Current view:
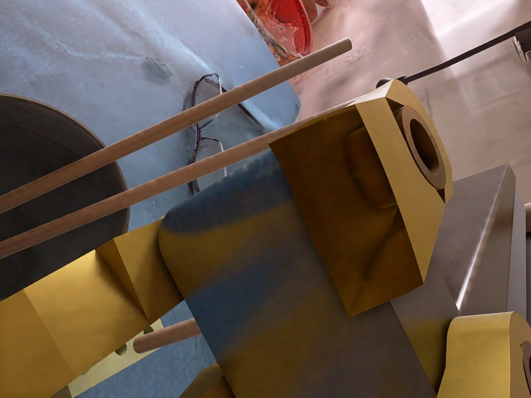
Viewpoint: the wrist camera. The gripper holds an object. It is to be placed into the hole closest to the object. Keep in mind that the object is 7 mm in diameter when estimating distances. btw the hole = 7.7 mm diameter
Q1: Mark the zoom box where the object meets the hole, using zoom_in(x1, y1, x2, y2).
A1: zoom_in(100, 298, 200, 398)
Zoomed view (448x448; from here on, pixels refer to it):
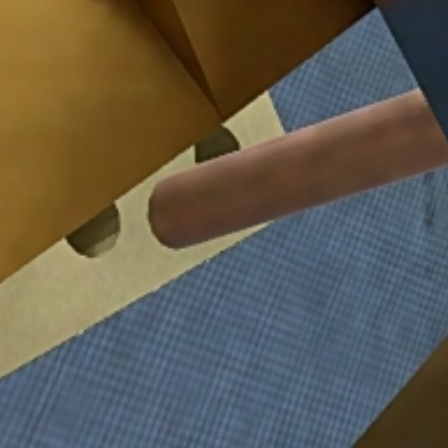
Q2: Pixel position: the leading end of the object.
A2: x=173, y=212
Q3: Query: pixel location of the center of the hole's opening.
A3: x=90, y=218
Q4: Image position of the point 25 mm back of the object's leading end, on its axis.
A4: x=360, y=151
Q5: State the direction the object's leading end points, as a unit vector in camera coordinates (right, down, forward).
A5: [-0.82, 0.40, 0.42]
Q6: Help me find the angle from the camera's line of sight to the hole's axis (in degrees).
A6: 46.5 deg
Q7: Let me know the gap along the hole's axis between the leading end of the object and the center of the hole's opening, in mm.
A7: 9.9 mm
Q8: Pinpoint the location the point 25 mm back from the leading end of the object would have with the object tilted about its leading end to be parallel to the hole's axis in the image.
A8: x=377, y=105
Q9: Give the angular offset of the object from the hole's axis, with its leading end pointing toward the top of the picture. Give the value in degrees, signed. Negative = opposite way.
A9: +6.3
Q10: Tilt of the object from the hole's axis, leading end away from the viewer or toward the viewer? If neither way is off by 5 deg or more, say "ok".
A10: Away
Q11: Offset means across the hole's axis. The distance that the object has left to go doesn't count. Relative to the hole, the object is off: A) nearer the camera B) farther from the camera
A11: A
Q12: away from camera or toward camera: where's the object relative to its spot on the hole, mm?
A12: toward camera, 0.6 mm
